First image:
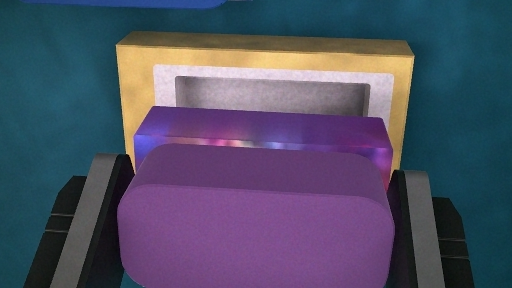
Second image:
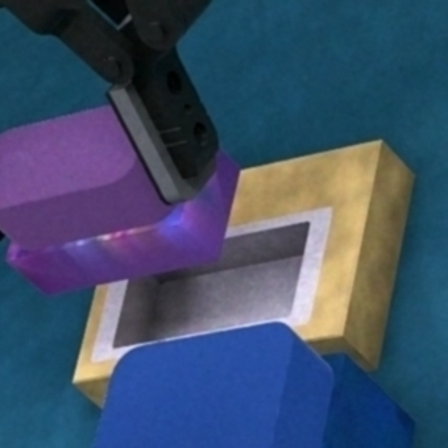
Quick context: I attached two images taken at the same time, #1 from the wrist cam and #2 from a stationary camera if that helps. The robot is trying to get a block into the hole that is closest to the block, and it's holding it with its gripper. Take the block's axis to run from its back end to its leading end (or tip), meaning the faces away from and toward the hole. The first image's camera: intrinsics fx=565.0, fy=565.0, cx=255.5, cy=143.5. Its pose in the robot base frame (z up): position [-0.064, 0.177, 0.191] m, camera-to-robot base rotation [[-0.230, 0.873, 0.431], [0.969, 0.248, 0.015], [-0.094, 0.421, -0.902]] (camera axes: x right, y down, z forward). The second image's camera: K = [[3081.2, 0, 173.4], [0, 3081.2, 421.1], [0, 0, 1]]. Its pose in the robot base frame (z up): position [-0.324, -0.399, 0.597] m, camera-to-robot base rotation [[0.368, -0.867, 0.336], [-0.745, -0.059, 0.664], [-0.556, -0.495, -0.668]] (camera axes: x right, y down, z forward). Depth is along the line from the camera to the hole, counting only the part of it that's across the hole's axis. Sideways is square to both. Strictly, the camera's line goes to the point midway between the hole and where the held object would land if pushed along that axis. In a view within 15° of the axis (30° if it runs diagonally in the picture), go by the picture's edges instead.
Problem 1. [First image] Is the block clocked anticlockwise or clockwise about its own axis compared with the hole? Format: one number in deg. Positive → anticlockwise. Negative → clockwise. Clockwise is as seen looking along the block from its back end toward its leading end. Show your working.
Across its leading end, its midline runs from (153, 157) to (377, 170)
Matched to the hole, that would run from (153, 159) to (377, 169)
So it's rolled about 1° clockwise
Answer: -1
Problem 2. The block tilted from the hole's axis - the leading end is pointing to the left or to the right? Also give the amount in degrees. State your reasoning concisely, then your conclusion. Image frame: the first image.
Leading end at (264, 164)
30 mm back along its center line: (256, 223)
If it were straight, that would be at (253, 223)
The difference has a component of 2.6 px to the right
At about 4.39 px/mm, that's 2.6 / 4.39 = 0.6 mm
Its back end leans asin(0.6 / 30) = 1° that way, so its leading end points to the left
Answer: 1° left
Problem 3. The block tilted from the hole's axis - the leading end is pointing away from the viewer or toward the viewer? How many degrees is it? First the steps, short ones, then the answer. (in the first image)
If it were straight, the block would be seen about 27° from end-on
It's seen about 27° from end-on
Its back end leans 27 - 27 = 0°
Answer: 0°
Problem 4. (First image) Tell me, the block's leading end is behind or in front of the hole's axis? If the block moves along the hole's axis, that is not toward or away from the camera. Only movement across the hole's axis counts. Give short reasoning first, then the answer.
The first image: leading end at (264, 164), hole at (270, 126)
The second image: leading end at (141, 232), hole at (210, 285)
Let g be the gap along the axis, d the offset away from the first image's camera, and s the offset to the right in the first image
s ≈ 0.2 mm
In the first image it looks 10.7 mm out along the axis: 0.4 g + 0.92 d = 10.7
In the second image it looks 24.2 mm out along the axis: 0.76 g + 0.37 d + 0.54 s = 24.2
Solving: g = 33.0 mm, d = -2.7 mm
Answer: In front
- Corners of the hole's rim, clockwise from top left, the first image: (174, 75), (371, 83), (361, 174), (178, 164)
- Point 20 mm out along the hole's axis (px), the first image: (265, 152)
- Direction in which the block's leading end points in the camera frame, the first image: [0.07, -0.42, 0.91]
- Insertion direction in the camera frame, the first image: [0.09, -0.42, 0.90]
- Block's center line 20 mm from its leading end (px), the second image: (99, 193)
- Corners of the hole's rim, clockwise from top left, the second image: (133, 256), (311, 220), (290, 316), (111, 349)
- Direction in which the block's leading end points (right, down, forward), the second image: [0.57, 0.49, 0.66]
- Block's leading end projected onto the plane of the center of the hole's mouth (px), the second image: (206, 294)
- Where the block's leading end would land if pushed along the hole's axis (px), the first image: (272, 118)
